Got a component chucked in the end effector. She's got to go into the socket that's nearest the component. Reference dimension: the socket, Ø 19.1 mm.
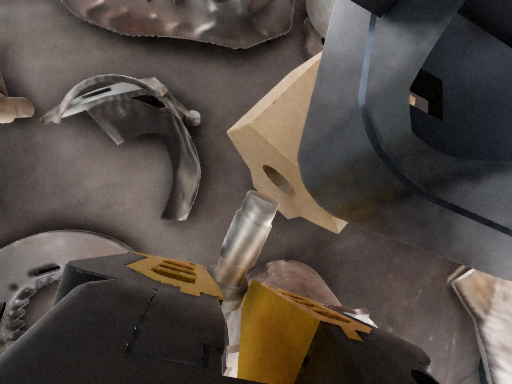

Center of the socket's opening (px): [278, 181]
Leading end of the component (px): [264, 196]
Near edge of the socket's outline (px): [283, 176]
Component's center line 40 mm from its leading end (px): [227, 279]
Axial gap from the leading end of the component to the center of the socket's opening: 9.4 mm
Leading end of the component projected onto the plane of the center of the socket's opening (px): [279, 180]
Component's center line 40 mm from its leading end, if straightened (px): [192, 270]
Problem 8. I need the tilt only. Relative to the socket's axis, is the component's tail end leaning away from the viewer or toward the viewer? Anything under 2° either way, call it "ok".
Away
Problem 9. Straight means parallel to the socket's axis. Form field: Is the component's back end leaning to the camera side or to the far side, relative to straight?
The back end leans 19° to the far side.
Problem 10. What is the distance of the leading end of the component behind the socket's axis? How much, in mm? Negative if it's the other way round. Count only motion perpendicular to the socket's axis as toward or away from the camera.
-1.8
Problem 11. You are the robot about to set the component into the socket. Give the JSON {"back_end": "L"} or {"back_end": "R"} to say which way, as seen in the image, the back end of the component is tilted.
{"back_end": "R"}
